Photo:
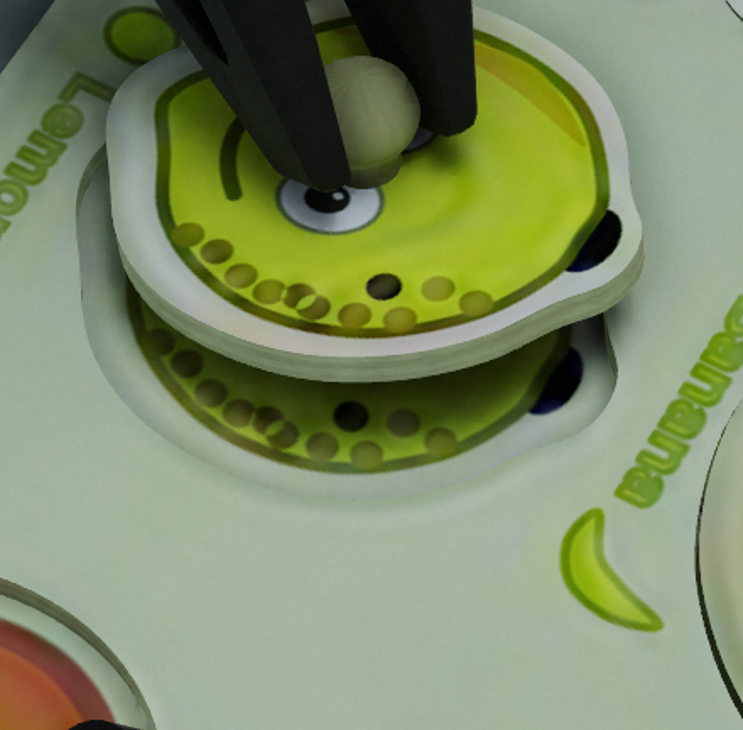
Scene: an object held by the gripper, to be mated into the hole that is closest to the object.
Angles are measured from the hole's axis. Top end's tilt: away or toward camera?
away
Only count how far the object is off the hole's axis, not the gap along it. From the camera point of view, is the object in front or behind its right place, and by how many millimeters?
Behind, 5.2 mm
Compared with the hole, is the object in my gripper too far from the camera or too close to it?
It's too far from the camera.
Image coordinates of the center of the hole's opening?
(342, 280)
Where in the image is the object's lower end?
(371, 194)
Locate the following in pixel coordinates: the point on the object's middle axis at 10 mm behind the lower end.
(360, 124)
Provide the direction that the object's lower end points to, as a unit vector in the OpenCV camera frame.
[0.12, 0.66, 0.75]
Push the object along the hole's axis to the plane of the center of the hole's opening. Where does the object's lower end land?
(370, 236)
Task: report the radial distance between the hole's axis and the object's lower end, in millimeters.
5.9 mm
